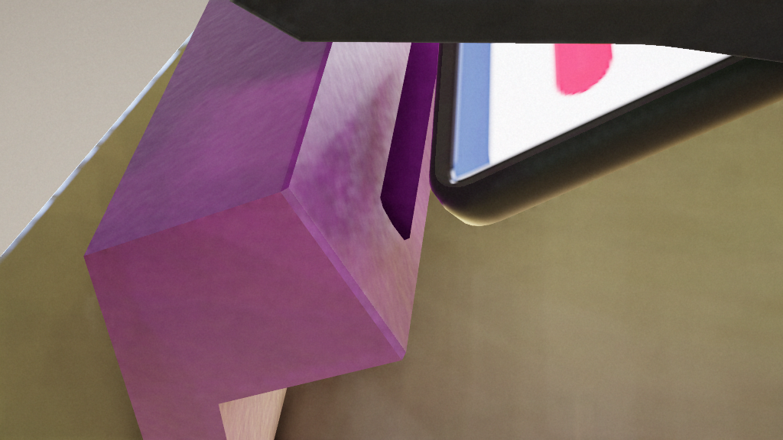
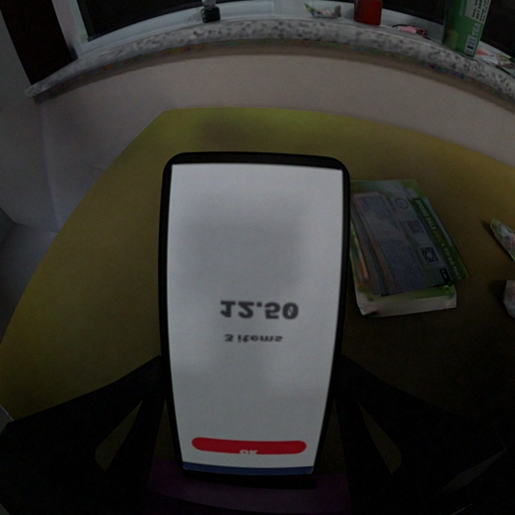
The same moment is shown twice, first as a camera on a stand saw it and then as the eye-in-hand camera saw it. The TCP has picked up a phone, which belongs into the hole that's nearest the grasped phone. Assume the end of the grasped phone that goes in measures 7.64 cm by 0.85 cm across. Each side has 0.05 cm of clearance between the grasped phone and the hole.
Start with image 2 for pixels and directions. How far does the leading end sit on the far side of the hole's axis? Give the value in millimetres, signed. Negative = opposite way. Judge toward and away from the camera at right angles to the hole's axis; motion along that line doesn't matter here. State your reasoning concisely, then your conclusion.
Image 2: leading end at (247,475), hole at (247,481)
Image 1: leading end at (445,68), hole at (420,77)
Let g be the gap along the axis, d the offset away from image 2's camera, and s the offset to the right in image 2
s ≈ -0.2 mm
In image 2 it looks 3.7 mm out along the axis: 0.74 g + 0.67 d = 3.7
In image 1 it looks 0.0 mm across the axis (down is positive): 0.8 d + 0.6 s = 0.0
Solving: g = 4.9 mm, d = 0.2 mm
Answer: 0.2

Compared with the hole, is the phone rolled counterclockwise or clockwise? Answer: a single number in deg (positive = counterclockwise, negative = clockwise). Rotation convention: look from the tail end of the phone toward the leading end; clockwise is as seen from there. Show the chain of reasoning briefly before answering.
Across its leading end, its midline runs from (186,470) to (308,474)
Matched to the hole, that would run from (188,466) to (308,478)
So it's rolled about 6° counterclockwise
Answer: 6

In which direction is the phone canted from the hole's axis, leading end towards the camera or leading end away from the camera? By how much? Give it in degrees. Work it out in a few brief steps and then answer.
Leading end at (247,475)
50 mm back along its center line: (248,408)
If it were straight, that would be at (249,400)
The difference has a component of 7.3 px towards the camera
At about 0.86 px/mm, that's 7.3 / 0.86 = 8.5 mm
Its tail end leans asin(8.5 / 50) = 10° that way, so its leading end points away from the camera
Answer: 10° away

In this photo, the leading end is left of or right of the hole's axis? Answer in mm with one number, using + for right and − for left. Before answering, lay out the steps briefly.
Leading end at (247,475), hole at (247,481)
Gap along the axis ≈ 4.8 mm
Pushed straight in, it lands at (247,481)
Its miss has a component of 0.5 px left
Scale that way ≈ 1.82 px/mm
Offset = 0.5 / 1.82 = 0.3 mm
Answer: -0.3
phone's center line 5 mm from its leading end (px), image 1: (469,56)
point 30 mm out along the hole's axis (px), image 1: (584,19)
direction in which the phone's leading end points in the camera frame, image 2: [-0.03, 1.00, 0.04]
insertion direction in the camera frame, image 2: [-0.03, 0.99, -0.13]
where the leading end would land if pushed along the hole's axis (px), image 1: (421,77)

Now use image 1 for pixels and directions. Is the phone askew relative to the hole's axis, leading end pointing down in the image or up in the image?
down
